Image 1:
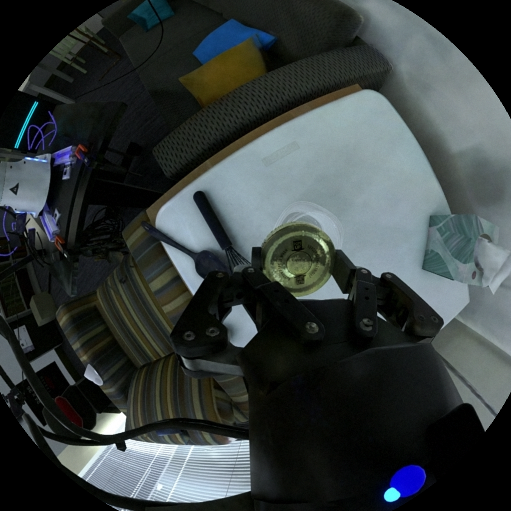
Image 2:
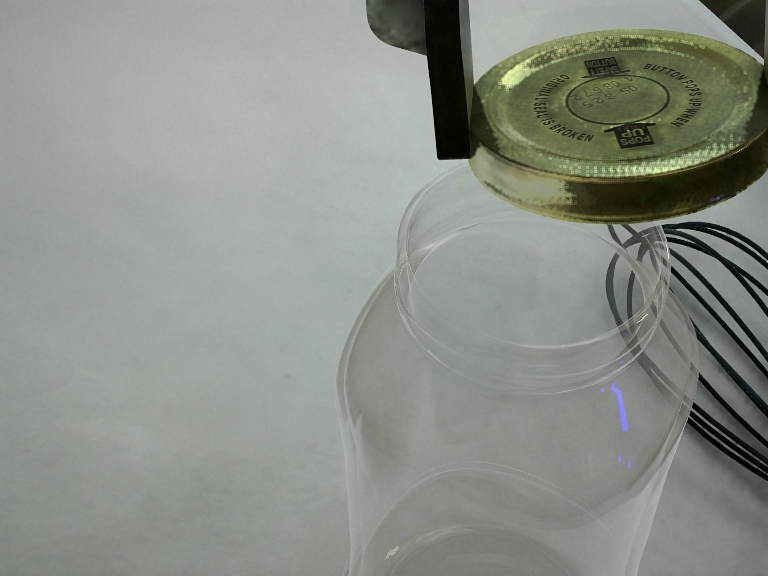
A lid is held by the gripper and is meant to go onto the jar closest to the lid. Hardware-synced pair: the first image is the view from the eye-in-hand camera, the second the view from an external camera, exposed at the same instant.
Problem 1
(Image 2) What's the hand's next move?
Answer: Swing the lid's tail end 10° to the right and 12° nearer to the camera, pivoting on its leading end. Shift the lid 15.0 mm to the left and 15.2 mm nearer to the camera. Then push it straight on.
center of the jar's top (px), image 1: [313, 242]
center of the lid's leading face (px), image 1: [296, 258]
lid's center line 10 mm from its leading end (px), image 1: [298, 263]
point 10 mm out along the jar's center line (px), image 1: [314, 243]
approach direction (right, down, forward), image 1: [0.13, -0.14, 0.98]
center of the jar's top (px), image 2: [533, 242]
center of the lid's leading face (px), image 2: [620, 141]
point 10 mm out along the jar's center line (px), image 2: [537, 211]
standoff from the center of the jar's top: 19.1 mm
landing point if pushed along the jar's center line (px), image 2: [609, 203]
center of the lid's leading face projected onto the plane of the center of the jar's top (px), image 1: [295, 255]
